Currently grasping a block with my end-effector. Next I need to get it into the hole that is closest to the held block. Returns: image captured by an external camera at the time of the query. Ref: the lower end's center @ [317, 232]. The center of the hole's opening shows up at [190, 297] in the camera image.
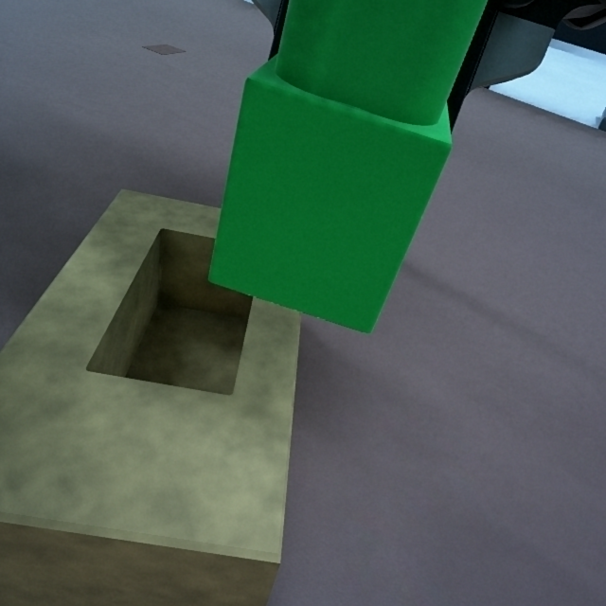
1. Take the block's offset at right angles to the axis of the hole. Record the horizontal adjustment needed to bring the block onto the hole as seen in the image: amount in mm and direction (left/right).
28 mm left
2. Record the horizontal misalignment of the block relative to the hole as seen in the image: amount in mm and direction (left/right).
28 mm right
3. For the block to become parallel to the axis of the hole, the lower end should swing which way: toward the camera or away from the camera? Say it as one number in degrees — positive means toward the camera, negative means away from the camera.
-0.2
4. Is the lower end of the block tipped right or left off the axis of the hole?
left
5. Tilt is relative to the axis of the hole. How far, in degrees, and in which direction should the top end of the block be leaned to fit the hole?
3.5° to the left
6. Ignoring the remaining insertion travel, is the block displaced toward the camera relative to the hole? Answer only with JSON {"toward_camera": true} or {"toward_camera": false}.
{"toward_camera": true}
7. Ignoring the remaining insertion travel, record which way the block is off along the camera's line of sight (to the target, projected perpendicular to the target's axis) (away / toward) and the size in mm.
Toward, 7 mm
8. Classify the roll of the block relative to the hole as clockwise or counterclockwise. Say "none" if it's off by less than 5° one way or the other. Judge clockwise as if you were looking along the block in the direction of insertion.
clockwise
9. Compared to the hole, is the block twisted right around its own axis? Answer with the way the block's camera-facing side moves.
no
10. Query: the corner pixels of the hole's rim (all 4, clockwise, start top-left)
[161, 227], [263, 247], [232, 395], [84, 370]
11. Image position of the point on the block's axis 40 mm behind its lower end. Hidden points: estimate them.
[374, 49]
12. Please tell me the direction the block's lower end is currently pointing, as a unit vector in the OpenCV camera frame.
[-0.25, 0.78, 0.58]
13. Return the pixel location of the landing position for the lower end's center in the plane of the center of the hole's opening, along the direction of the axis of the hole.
[293, 329]
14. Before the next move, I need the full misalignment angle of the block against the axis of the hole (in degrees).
3.5°
